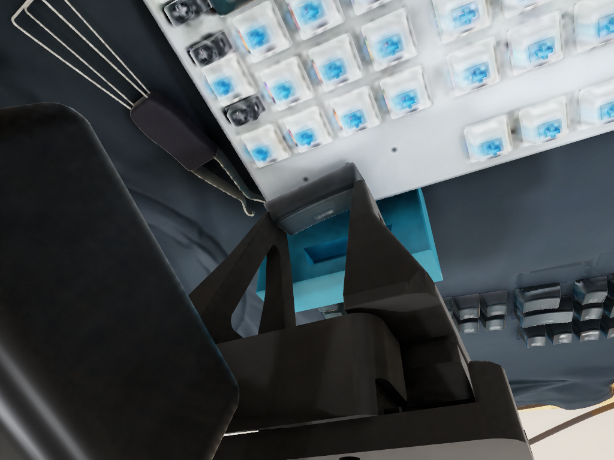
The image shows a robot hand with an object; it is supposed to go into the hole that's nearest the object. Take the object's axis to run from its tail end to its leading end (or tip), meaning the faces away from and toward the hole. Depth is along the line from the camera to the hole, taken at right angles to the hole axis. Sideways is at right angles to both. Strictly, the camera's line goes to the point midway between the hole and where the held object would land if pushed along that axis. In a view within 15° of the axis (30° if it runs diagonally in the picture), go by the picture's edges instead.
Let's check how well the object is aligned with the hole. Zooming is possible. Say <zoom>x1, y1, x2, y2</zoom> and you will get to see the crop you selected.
<zoom>240, 150, 440, 350</zoom>
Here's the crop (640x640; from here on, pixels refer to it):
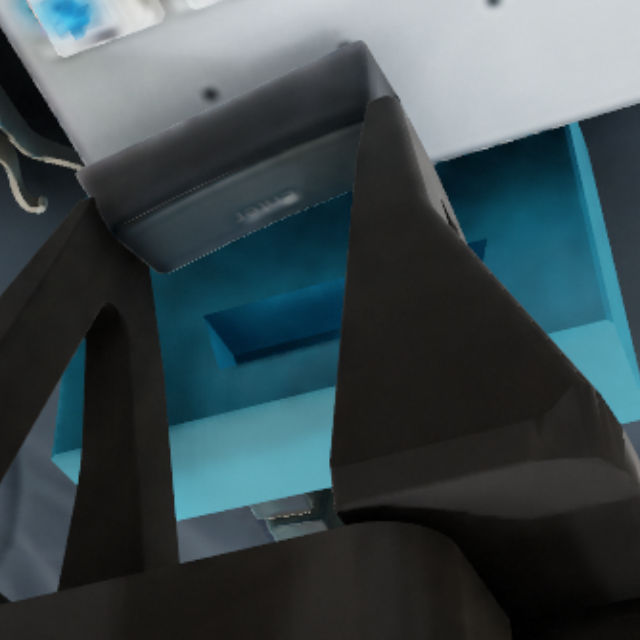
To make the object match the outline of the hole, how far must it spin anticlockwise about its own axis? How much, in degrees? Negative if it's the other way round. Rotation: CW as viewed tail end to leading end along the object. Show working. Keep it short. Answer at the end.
Across its leading end, its midline runs from [144, 261] to [417, 142]
Matched to the hole, that would run from [143, 245] to [421, 158]
So it's rolled about 7° anticlockwise
Answer: -7
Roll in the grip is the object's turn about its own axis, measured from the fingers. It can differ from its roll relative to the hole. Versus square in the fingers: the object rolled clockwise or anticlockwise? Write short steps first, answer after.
Across its leading end, its midline runs from [144, 261] to [417, 142]
Square in the fingers, that would run from [143, 247] to [421, 157]
So it's rolled about 7° anticlockwise
Answer: Anticlockwise
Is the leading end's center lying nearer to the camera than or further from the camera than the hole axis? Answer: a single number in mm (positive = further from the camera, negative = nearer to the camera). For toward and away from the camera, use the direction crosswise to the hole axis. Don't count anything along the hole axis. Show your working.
Leading end at [276, 203], hole at [341, 307]
Gap along the axis ≈ 18.0 mm
Pushed straight in, it lands at [325, 282]
Its miss has a component of 29.8 px further from the camera
Scale that way ≈ 5.08 px/mm
Offset = 29.8 / 5.08 = 5.9 mm
Answer: +5.9
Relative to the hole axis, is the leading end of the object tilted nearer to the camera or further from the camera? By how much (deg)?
10° further
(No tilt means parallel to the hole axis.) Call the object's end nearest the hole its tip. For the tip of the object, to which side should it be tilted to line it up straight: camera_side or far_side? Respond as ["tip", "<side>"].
["tip", "camera_side"]
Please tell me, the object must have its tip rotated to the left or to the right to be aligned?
To the left.
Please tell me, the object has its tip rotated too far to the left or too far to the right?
Too far to the right.
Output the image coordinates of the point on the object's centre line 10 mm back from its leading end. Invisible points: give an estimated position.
[246, 167]
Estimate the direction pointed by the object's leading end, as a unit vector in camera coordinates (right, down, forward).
[0.44, 0.45, 0.78]
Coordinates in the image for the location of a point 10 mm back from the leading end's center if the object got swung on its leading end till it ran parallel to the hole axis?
[246, 155]
